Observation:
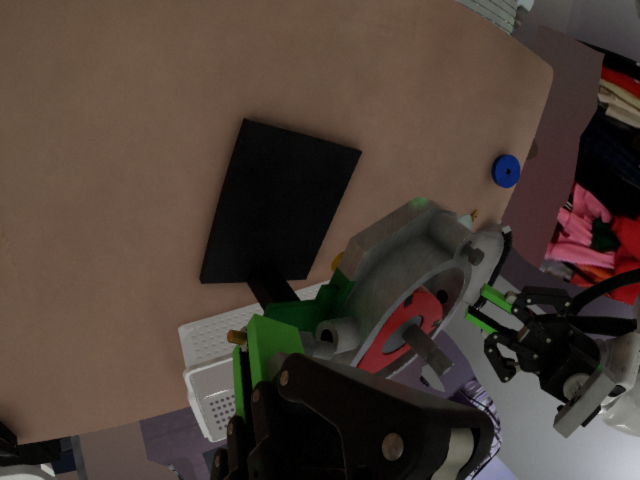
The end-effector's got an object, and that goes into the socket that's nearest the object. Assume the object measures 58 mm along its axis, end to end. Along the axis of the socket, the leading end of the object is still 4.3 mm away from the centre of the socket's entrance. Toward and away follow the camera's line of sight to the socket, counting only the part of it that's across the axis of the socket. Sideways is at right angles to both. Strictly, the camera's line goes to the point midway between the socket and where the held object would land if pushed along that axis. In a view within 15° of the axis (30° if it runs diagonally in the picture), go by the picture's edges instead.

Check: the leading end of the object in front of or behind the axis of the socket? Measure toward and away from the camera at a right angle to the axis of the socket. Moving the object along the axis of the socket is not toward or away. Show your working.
Leading end at (328, 351), socket at (326, 338)
Gap along the axis ≈ 4.3 mm
Pushed straight in, it lands at (335, 349)
Its miss has a component of 6.0 px toward the viewer
Scale that way ≈ 1.14 px/mm
Offset = 6.0 / 1.14 = 5.3 mm
=> In front
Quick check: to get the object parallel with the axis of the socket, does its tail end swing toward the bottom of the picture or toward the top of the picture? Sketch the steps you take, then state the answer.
Leading end at (328, 351)
50 mm back along its center line: (245, 338)
If it were straight, that would be at (244, 366)
The difference has a component of 27.4 px toward the top of the picture
At about 2.18 px/mm, that's 27.4 / 2.18 = 12.6 mm
Its tail end leans asin(12.6 / 50) = 15° that way, so its leading end points toward the bottom of the picture
=> Down
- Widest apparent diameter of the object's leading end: 18 px
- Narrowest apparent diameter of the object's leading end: 12 px
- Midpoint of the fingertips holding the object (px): (263, 341)
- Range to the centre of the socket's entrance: 18.7 cm
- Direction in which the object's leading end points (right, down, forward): [0.77, 0.30, 0.57]
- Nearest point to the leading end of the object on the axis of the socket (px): (320, 339)
